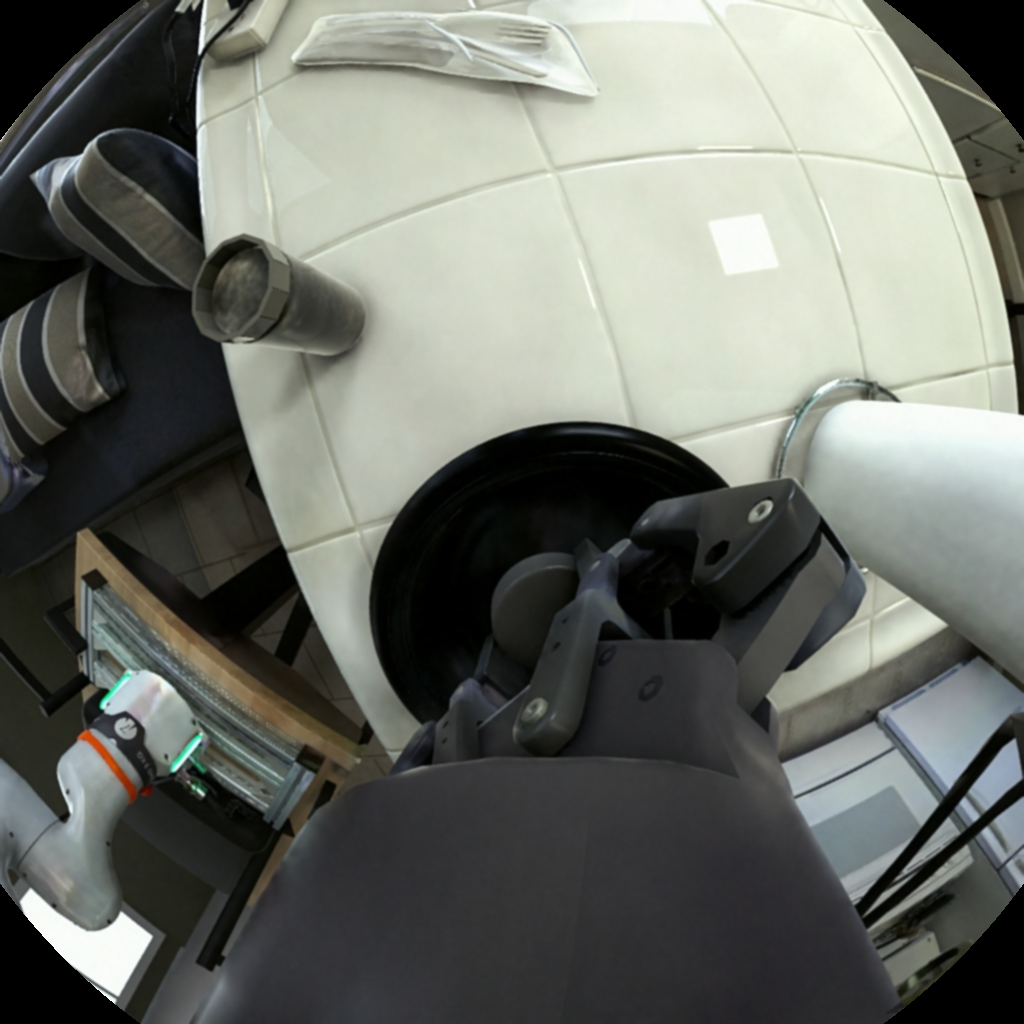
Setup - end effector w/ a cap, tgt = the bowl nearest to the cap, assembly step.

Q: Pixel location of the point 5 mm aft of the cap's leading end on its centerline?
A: (552, 612)
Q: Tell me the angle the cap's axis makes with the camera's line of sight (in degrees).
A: 30°
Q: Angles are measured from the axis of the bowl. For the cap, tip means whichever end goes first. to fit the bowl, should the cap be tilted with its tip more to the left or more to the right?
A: right
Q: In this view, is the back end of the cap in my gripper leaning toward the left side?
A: No
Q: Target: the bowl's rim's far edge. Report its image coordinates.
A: (589, 765)
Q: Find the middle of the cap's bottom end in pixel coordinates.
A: (550, 606)
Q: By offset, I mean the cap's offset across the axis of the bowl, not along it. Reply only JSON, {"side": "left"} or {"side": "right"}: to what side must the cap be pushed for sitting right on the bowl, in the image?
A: {"side": "right"}
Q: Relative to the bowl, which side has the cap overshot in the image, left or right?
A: Left
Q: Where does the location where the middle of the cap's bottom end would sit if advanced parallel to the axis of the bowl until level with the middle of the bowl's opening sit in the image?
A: (549, 598)
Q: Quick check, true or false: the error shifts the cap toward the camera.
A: True
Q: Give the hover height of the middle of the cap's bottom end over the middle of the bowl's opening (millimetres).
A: 6.8 mm
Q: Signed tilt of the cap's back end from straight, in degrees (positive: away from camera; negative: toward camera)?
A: +2°
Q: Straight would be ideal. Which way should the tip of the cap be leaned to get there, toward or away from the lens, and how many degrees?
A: Away from the lens, 2°
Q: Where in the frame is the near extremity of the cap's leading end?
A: (543, 552)
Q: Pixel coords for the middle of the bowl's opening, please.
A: (578, 645)
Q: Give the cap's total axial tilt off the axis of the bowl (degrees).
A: 7°
